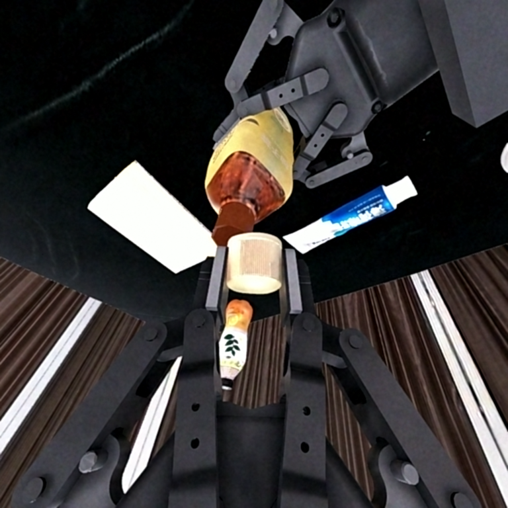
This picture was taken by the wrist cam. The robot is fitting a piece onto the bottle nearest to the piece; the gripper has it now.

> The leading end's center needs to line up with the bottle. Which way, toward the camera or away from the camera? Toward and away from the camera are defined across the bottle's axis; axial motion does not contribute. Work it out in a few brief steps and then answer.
Leading end at [254, 244], bottle at [230, 239]
Gap along the axis ≈ 4.7 mm
Pushed straight on, it lands at [255, 239]
Its miss has a component of 5.7 px toward the camera
Scale that way ≈ 1.18 px/mm
Offset = 5.7 / 1.18 = 4.8 mm
Answer: Away
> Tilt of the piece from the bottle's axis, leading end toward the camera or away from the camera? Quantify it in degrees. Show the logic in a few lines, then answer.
Leading end at [254, 244]
20 mm back along its center line: [253, 276]
If it were straight, that would be at [250, 271]
The difference has a component of 5.7 px away from the camera
At about 1.14 px/mm, that's 5.7 / 1.14 = 5.0 mm
Its rear end leans asin(5.0 / 20) = 14° that way, so its leading end points toward the camera
Answer: Toward, 14 deg
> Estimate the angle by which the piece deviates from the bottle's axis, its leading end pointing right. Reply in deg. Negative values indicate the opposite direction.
-8
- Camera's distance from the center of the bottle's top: 13.7 cm
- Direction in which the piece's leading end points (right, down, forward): [0.03, -0.89, 0.45]
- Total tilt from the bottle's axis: 17 deg
